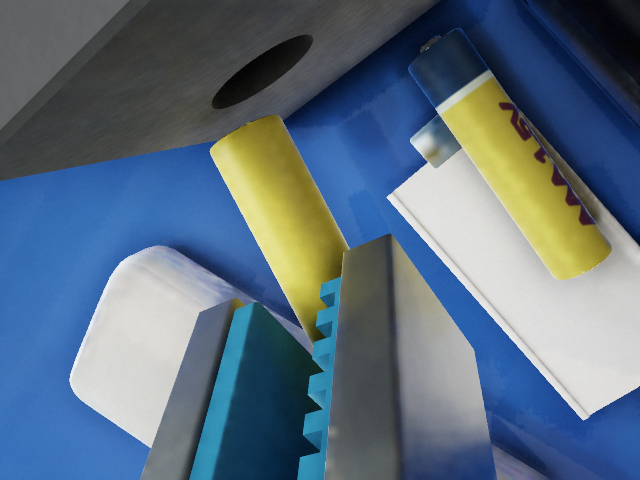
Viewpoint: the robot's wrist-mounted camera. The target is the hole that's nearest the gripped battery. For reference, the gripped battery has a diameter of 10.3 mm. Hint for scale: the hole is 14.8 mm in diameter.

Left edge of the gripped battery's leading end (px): [208, 150]
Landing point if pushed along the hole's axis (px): [226, 106]
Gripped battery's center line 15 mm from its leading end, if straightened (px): [308, 228]
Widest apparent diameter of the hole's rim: 122 px
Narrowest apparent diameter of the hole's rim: 30 px
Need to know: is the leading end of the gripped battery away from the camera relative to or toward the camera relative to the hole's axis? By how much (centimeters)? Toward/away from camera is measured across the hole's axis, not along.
0.4 cm away
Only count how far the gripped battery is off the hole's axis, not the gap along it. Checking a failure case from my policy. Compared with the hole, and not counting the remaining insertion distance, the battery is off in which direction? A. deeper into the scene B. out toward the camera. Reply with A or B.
A
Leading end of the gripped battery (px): [243, 132]
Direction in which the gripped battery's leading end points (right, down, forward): [-0.47, -0.88, -0.04]
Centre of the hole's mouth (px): [262, 73]
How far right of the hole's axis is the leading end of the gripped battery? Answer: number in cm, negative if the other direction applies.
-0.6
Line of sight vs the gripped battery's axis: 79 deg
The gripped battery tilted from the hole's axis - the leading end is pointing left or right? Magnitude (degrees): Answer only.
6 deg right
